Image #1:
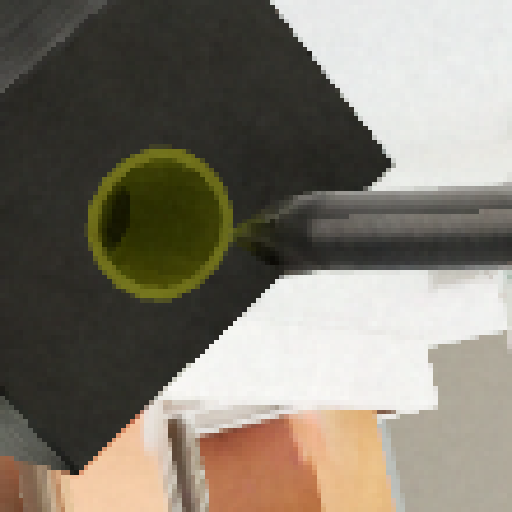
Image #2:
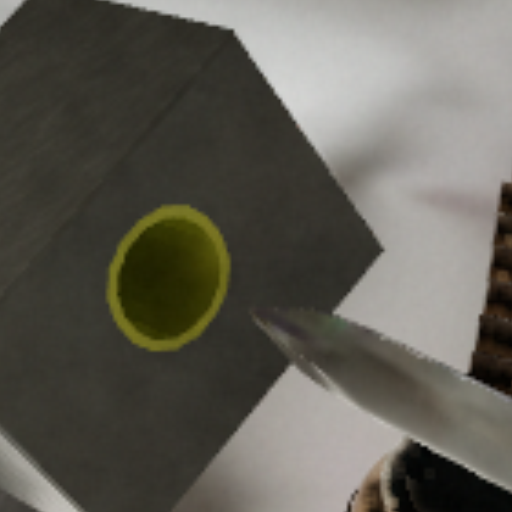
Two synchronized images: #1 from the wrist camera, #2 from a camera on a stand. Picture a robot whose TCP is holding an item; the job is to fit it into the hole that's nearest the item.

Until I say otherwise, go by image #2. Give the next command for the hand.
Swing the item's tail end 4 degrees toward the top of the picture and 3 degrees to the near side, pivoting on its leading end. Then push it straight in.
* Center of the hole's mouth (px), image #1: (161, 223)
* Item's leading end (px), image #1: (232, 235)
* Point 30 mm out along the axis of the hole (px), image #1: (377, 256)
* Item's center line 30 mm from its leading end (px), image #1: (455, 228)
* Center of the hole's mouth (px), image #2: (169, 279)
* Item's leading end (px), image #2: (253, 311)
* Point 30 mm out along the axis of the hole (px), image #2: (429, 380)
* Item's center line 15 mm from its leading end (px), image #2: (388, 381)
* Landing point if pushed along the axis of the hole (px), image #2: (170, 278)
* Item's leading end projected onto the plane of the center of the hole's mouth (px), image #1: (161, 224)
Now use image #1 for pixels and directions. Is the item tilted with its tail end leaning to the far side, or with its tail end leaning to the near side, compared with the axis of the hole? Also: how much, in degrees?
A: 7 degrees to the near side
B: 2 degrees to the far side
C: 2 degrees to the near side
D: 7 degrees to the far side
C
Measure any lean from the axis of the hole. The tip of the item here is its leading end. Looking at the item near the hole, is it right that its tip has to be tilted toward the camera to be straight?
Yes
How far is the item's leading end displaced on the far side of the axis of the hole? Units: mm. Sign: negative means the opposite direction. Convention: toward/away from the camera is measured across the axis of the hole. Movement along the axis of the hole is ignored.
0.0
